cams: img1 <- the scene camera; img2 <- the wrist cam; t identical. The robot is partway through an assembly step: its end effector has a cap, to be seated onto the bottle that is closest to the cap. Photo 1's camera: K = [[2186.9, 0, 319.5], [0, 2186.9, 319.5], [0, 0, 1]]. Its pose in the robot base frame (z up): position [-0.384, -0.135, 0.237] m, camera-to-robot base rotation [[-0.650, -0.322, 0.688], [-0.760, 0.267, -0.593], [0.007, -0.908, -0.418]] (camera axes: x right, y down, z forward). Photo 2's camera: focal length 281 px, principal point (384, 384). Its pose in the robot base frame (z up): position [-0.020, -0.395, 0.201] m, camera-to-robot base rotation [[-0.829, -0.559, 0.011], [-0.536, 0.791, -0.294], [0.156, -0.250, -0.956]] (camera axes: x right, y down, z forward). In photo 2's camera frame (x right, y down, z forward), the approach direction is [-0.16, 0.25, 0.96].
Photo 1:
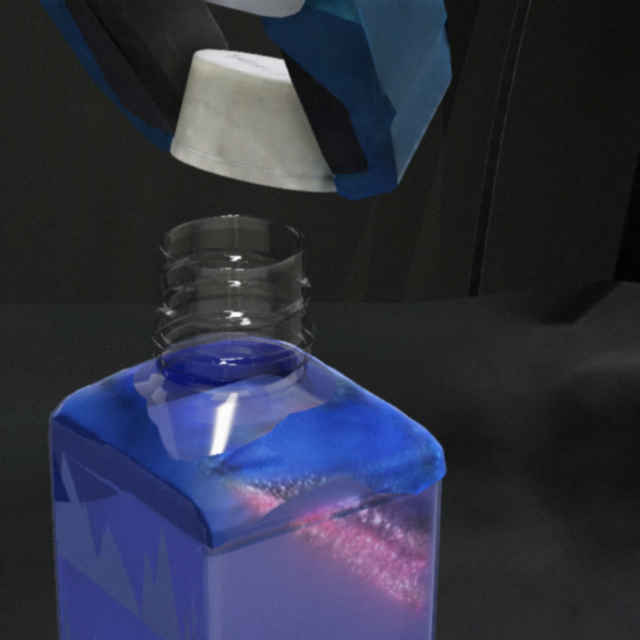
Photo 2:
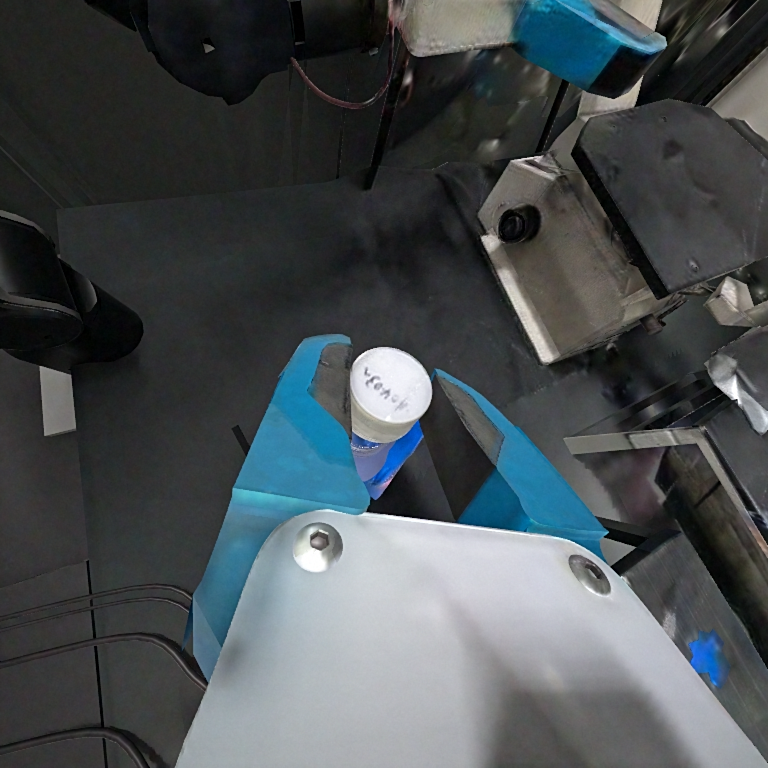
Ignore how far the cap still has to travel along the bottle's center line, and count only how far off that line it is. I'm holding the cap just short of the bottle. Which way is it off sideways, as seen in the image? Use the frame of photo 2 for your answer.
Right.
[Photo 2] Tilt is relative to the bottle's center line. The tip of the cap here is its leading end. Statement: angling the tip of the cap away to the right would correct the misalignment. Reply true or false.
true
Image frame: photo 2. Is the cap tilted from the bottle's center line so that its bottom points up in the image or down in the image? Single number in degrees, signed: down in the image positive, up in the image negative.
14
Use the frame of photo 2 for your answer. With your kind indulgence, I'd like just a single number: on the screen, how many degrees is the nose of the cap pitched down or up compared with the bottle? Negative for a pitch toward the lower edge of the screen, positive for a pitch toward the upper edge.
-14°
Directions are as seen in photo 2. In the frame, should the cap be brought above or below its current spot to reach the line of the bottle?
Below
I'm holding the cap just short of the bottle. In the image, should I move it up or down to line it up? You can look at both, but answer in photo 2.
down
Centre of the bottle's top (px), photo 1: (232, 240)
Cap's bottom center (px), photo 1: (258, 169)
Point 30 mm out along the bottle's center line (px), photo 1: (231, 115)
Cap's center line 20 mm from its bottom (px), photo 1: (275, 82)
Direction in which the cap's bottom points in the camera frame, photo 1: [-0.20, 0.95, 0.22]
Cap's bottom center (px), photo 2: (378, 404)
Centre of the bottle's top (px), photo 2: (366, 419)
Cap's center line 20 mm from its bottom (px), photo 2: (390, 386)
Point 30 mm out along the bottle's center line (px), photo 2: (373, 410)
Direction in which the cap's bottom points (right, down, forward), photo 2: [-0.28, 0.47, 0.84]
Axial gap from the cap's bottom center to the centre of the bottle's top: 15.7 mm
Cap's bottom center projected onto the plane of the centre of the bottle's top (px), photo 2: (374, 409)
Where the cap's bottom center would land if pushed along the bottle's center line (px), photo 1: (258, 233)
